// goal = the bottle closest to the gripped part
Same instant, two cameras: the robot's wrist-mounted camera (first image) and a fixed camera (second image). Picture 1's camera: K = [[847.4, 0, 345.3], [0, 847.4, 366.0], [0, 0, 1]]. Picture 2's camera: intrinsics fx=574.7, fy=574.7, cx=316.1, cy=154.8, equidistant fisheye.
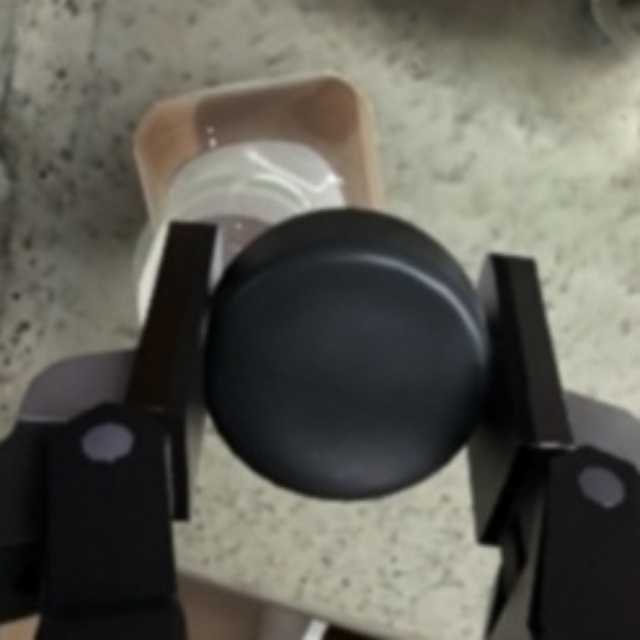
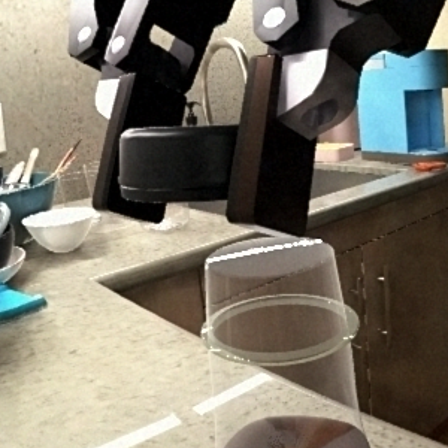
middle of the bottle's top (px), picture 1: (232, 309)
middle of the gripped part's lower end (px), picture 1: (343, 337)
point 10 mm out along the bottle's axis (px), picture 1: (226, 327)
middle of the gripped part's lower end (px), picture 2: (200, 192)
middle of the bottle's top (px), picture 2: (269, 254)
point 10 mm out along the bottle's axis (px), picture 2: (265, 213)
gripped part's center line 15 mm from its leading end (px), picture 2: (198, 131)
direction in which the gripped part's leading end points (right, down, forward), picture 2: [0.03, 1.00, 0.05]
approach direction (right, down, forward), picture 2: [0.08, 0.99, 0.14]
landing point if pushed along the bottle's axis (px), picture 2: (207, 249)
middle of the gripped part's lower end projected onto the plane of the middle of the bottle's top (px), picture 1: (341, 309)

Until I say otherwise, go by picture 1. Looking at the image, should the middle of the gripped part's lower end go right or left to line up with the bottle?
left

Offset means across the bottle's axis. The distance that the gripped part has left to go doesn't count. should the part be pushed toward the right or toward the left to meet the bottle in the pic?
toward the left

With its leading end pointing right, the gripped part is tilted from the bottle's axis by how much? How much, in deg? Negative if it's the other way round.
-1

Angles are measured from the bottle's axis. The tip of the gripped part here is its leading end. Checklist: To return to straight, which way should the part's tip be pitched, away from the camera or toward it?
The tip should be pitched 6° away from the camera.
